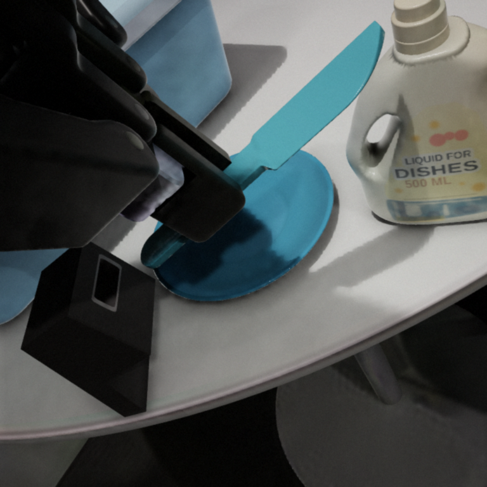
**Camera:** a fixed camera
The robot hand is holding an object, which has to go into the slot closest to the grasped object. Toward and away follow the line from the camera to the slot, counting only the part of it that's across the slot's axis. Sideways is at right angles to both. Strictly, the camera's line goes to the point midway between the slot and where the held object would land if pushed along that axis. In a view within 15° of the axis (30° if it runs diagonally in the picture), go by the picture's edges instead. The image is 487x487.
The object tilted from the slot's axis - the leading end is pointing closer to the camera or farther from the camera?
closer

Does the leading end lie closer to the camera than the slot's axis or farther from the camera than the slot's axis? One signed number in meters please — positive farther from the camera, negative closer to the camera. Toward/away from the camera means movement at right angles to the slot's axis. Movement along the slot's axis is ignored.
-0.0008

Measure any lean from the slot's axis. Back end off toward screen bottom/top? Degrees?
Toward screen top, 5.9°

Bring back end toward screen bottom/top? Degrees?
Toward screen bottom, 5.9°

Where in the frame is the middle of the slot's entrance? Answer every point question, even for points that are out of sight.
(107, 282)

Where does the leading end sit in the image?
(143, 261)

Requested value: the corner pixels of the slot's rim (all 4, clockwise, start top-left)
(100, 257), (120, 268), (114, 308), (93, 297)

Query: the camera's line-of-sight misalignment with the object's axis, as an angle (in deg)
61.3°

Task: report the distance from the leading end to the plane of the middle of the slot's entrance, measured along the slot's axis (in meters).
0.0189 m

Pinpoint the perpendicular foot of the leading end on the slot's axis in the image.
(141, 257)

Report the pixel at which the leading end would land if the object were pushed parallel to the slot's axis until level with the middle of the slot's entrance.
(108, 286)
